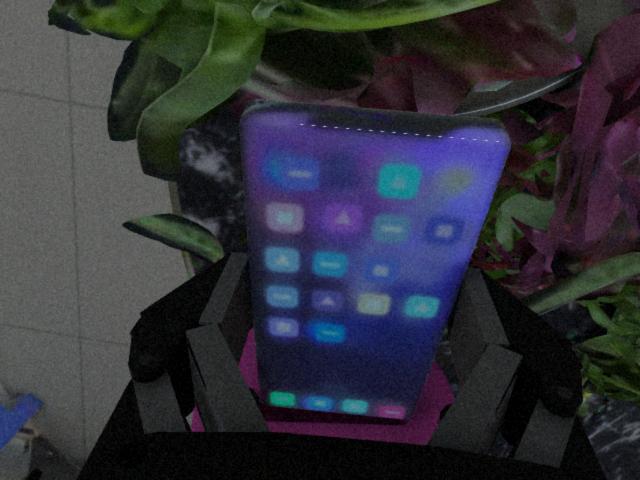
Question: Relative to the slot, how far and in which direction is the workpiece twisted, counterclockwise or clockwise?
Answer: It's twisted 2° clockwise.
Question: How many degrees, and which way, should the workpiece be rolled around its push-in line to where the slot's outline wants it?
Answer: 2° counterclockwise.
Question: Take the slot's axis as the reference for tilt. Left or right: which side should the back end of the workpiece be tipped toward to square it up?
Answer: Left
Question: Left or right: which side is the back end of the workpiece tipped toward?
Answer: Right
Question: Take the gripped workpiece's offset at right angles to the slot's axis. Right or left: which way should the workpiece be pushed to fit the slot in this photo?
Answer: It should be pushed to the left.
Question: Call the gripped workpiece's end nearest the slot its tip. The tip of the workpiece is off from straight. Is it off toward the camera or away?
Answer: away
